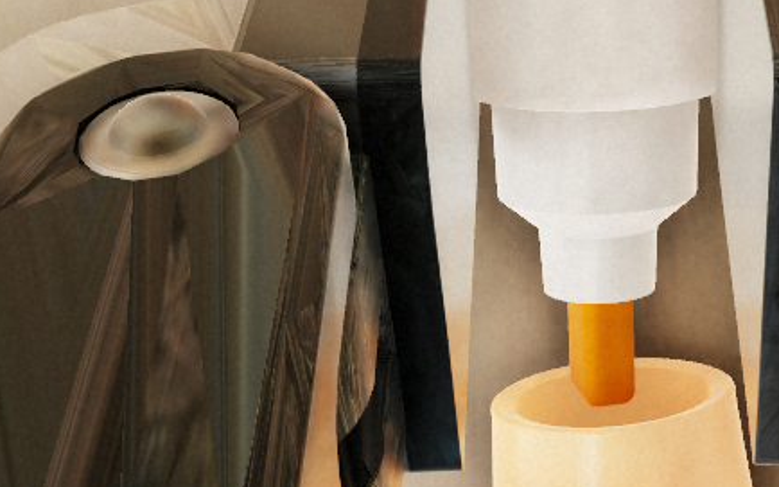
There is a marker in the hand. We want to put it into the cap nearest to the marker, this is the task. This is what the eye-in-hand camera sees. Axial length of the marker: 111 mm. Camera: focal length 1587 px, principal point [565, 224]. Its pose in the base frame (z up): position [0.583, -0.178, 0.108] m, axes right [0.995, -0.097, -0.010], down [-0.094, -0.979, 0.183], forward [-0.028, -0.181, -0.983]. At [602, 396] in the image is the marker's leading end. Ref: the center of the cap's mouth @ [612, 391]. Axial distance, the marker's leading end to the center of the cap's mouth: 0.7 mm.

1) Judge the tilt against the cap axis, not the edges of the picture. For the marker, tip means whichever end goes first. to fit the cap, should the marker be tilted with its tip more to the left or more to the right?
right
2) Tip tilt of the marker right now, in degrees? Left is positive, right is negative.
+4°
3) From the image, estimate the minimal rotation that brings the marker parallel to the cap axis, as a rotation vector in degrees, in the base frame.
[-3, 0, 4]
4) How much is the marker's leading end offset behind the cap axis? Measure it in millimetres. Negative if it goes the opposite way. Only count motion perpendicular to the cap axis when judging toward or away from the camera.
-3.0
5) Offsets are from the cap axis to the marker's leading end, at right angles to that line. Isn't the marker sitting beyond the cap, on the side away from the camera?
No
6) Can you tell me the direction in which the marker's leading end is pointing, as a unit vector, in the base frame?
[-0.07, -1.00, -0.05]
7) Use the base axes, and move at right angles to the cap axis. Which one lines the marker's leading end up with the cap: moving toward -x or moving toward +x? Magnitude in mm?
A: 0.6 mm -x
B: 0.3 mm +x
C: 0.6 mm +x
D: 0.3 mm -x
C
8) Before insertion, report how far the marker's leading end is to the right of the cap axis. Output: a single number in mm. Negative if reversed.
-0.6
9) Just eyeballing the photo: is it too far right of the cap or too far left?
It's too far left.
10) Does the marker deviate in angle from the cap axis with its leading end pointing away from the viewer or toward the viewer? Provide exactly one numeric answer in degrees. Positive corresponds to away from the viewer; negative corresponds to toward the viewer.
3
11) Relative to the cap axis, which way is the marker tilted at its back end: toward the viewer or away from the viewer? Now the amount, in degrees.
3° toward
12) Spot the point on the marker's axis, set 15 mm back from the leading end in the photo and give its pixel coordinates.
[596, 159]
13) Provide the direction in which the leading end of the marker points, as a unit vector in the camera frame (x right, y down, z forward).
[0.03, 0.97, 0.23]
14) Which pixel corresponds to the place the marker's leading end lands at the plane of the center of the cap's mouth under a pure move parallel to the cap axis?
[603, 406]
